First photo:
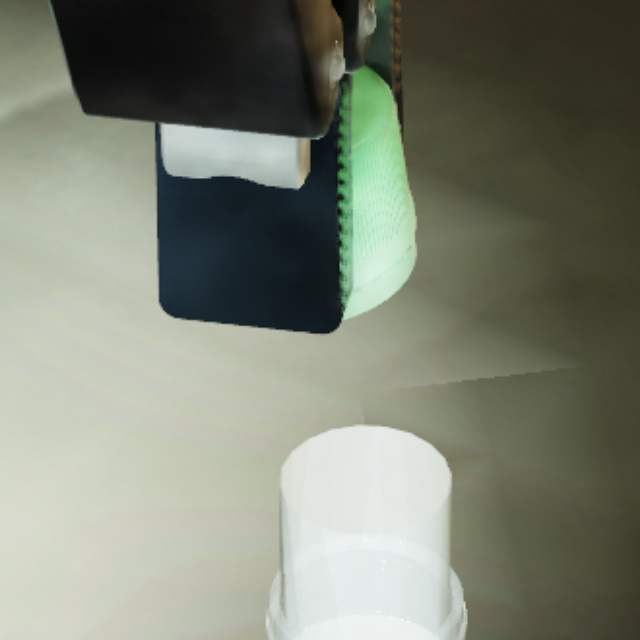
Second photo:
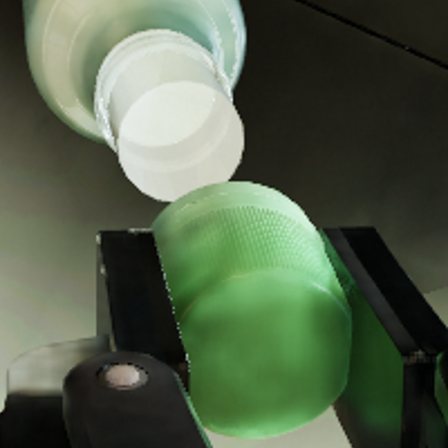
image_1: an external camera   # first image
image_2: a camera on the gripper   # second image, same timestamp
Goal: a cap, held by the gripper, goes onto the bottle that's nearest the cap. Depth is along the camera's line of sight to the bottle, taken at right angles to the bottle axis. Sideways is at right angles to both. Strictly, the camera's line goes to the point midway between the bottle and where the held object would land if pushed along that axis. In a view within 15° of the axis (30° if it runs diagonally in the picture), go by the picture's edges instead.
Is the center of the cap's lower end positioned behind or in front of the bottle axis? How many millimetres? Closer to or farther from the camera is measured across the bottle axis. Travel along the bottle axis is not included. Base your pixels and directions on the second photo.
behind, 6 mm
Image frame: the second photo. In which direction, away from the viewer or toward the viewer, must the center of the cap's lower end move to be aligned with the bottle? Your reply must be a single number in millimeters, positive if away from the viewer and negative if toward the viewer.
-6
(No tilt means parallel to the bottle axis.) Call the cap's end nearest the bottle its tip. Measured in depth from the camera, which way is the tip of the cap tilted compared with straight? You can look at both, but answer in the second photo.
Toward the camera
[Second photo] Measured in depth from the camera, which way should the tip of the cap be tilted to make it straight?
Away from the camera
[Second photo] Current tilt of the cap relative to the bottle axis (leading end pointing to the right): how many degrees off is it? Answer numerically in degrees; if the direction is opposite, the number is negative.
2.9
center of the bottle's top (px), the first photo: (365, 478)
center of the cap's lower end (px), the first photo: (311, 265)
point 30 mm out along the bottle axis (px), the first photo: (365, 282)
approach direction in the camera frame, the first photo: [0.00, 0.80, 0.60]
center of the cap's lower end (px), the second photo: (228, 261)
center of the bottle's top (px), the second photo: (180, 142)
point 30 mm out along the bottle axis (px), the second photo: (210, 210)
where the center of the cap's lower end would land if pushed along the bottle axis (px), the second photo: (192, 177)
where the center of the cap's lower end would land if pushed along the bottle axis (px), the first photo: (312, 483)
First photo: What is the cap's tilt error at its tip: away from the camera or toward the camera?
The tip is off by 1.5° toward the camera.
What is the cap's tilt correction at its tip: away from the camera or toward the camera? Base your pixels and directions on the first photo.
The tip needs 1.5° away from the camera.
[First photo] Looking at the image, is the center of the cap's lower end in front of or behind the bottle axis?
in front
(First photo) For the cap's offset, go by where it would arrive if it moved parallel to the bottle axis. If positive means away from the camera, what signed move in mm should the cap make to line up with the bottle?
+1 mm
